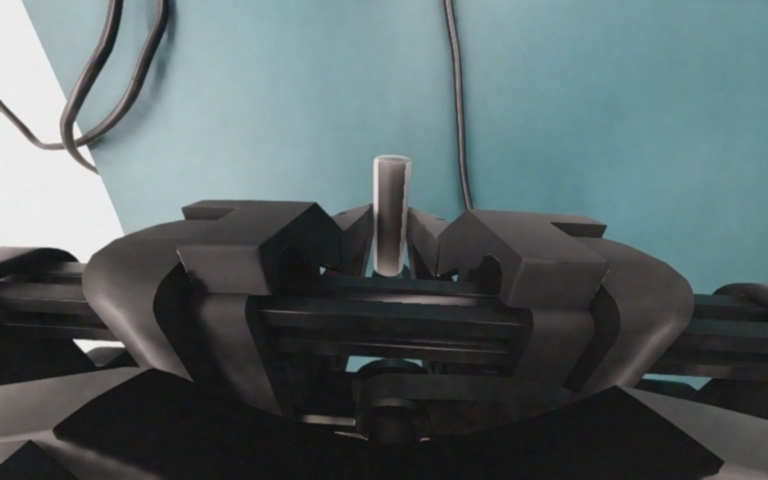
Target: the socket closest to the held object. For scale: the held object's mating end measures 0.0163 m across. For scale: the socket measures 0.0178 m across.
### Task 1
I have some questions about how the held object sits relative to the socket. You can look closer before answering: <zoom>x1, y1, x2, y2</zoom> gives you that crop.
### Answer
<zoom>300, 160, 470, 330</zoom>
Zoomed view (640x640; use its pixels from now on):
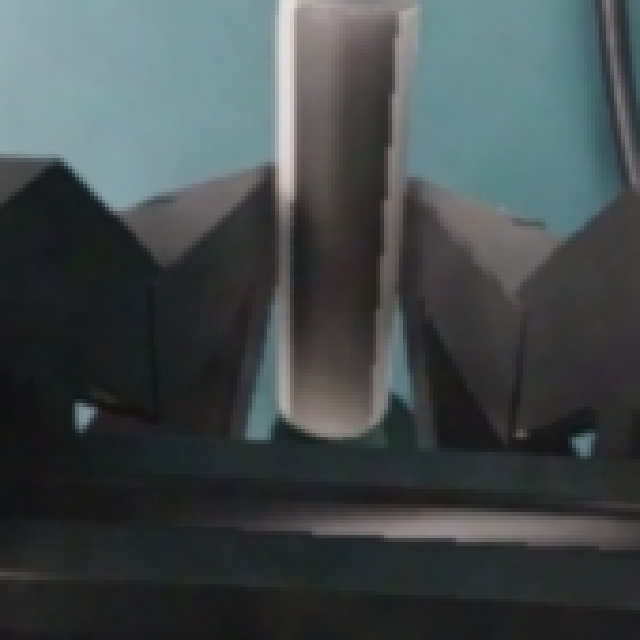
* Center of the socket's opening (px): [327, 439]
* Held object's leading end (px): [332, 408]
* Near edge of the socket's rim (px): [324, 487]
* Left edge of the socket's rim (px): [269, 434]
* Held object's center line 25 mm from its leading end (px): [339, 257]
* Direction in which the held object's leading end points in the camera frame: [-0.03, 0.87, 0.50]
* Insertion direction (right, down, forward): [-0.03, 0.73, 0.68]
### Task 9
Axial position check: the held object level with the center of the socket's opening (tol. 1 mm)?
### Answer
No
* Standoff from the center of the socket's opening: 6.9 mm
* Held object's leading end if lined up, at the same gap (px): [329, 410]
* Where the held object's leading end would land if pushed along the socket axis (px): [330, 437]
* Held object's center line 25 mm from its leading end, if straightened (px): [341, 281]
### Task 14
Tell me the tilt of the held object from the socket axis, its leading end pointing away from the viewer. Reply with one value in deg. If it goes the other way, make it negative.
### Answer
-13
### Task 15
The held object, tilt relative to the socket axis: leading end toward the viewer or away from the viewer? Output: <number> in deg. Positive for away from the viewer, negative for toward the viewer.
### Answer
-13
